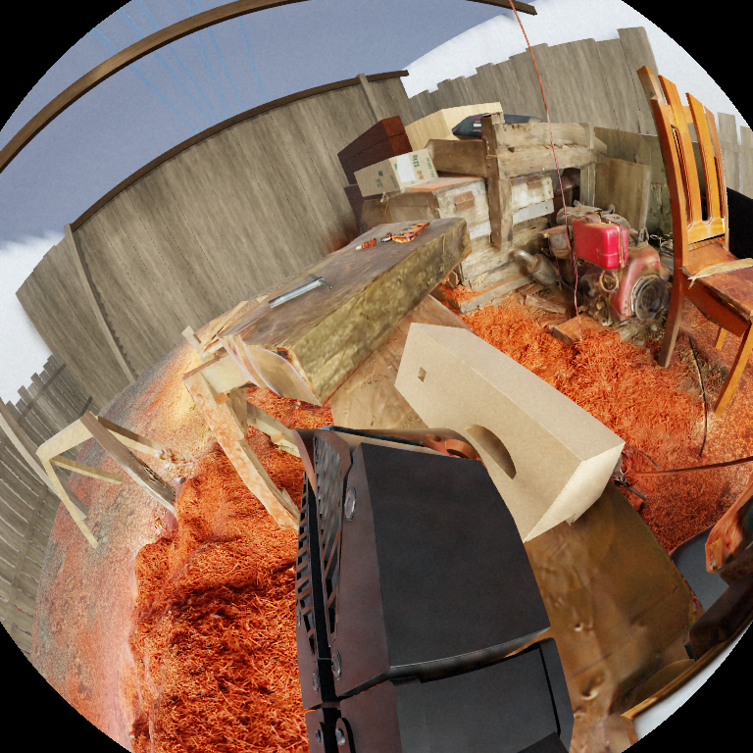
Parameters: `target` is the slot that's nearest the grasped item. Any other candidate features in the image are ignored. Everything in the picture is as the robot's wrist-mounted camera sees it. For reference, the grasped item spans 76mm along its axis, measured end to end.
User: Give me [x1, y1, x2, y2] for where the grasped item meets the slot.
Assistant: [220, 290, 530, 600]
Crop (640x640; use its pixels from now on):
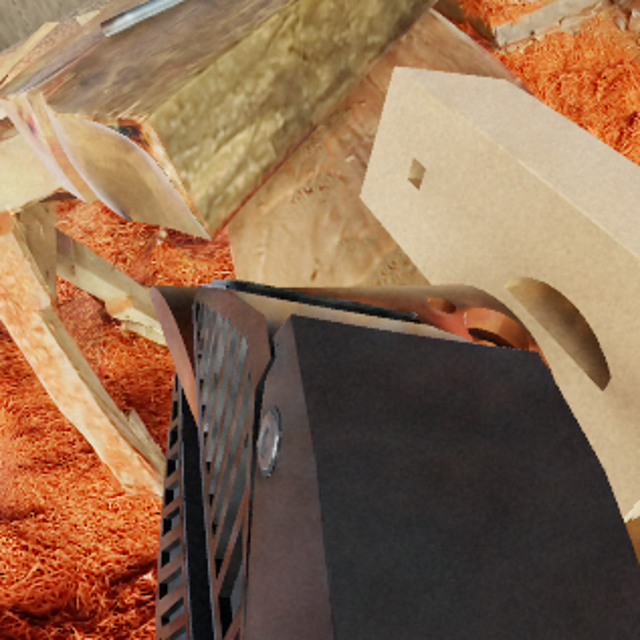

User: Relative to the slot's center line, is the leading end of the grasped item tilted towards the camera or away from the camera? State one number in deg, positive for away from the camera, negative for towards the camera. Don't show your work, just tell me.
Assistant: +8.6

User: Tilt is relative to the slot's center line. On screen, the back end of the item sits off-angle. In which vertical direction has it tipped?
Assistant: Up

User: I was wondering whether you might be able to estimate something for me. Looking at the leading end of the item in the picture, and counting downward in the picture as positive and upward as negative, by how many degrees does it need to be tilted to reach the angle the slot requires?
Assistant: -1.9°

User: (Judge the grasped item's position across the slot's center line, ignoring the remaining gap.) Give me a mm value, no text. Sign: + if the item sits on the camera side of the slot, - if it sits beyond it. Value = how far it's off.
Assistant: -5.2

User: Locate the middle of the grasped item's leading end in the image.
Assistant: (509, 324)

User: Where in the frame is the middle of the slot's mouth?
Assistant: (560, 318)

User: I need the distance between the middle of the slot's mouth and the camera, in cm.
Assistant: 14.6 cm

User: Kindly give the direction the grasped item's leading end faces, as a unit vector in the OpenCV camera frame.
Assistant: [0.84, 0.09, 0.54]

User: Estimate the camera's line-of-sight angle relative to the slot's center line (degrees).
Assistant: 44.5°

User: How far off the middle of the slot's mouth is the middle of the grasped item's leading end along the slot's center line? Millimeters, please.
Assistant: 10.8 mm

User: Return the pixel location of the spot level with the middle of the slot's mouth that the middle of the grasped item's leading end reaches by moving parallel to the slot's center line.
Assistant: (544, 318)

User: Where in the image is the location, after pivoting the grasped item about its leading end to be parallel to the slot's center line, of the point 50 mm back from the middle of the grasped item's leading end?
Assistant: (297, 353)
